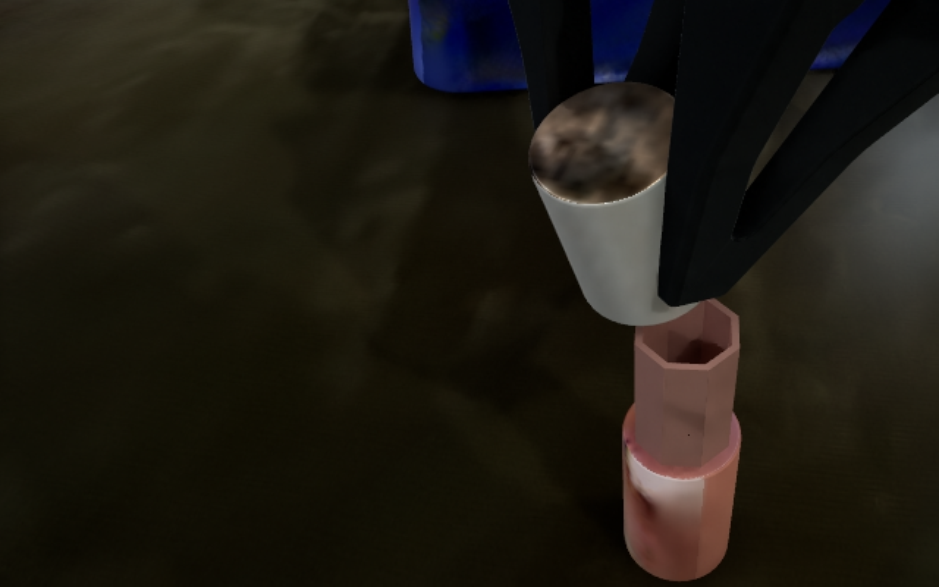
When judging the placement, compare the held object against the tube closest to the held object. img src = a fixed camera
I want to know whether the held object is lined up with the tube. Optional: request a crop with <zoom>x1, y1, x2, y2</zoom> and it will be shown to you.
<zoom>430, 60, 860, 490</zoom>
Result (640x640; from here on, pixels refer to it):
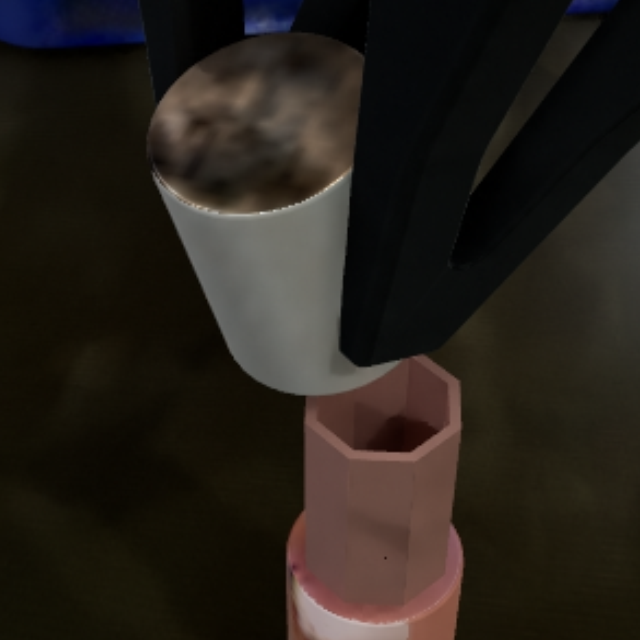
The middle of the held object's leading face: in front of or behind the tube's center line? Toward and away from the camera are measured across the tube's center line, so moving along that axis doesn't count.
Behind
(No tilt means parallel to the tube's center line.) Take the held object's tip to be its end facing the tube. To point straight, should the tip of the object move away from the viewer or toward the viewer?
toward
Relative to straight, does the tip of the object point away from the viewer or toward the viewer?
away
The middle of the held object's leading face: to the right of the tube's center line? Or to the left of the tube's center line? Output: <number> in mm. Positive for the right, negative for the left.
-7.4
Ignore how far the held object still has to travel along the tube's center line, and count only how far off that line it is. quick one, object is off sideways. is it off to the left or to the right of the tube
to the left
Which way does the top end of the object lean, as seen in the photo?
Left
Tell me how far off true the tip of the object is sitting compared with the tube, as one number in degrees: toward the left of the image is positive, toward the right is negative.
-11°
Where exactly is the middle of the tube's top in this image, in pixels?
(382, 401)
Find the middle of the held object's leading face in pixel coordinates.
(326, 309)
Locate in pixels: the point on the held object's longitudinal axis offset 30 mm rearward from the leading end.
(273, 153)
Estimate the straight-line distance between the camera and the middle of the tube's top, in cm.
19.5 cm
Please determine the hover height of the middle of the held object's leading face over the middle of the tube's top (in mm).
12.8 mm
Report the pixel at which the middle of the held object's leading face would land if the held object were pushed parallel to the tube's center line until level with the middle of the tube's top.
(325, 378)
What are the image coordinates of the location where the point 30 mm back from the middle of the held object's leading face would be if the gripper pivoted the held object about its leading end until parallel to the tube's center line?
(328, 118)
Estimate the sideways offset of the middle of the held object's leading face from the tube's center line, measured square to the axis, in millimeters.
8.3 mm
